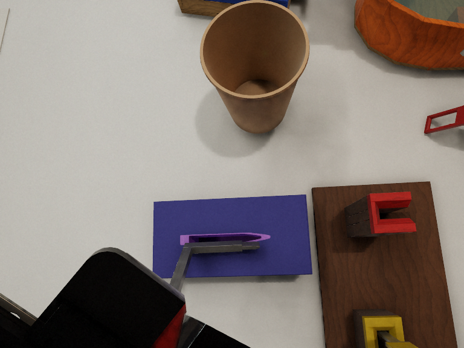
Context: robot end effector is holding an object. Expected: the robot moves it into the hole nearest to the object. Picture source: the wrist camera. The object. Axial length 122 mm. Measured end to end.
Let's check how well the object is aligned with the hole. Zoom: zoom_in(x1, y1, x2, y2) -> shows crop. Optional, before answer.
zoom_in(70, 88, 330, 348)
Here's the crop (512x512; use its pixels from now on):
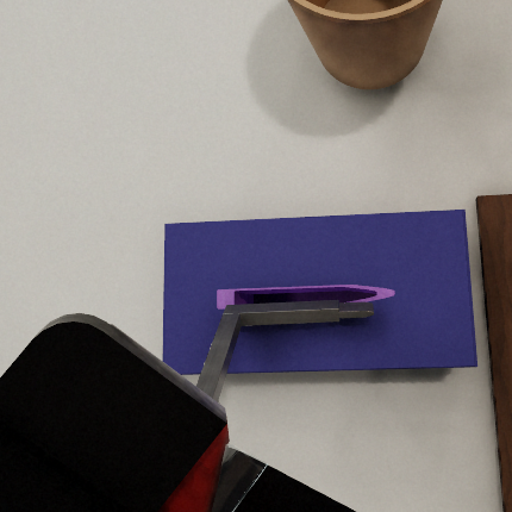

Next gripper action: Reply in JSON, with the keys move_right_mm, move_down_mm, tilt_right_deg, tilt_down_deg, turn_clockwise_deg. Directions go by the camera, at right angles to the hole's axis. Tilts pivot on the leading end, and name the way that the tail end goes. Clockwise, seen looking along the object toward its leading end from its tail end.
{"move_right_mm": 0.9, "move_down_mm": -4.2, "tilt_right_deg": -3, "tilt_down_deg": -27, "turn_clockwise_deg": 0}
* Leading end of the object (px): (299, 307)
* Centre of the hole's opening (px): (304, 296)
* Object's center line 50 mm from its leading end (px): (288, 388)
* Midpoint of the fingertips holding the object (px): (189, 434)
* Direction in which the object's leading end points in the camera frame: [0.03, -0.25, 0.97]
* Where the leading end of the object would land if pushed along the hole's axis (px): (302, 308)
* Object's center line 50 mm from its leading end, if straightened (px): (275, 305)
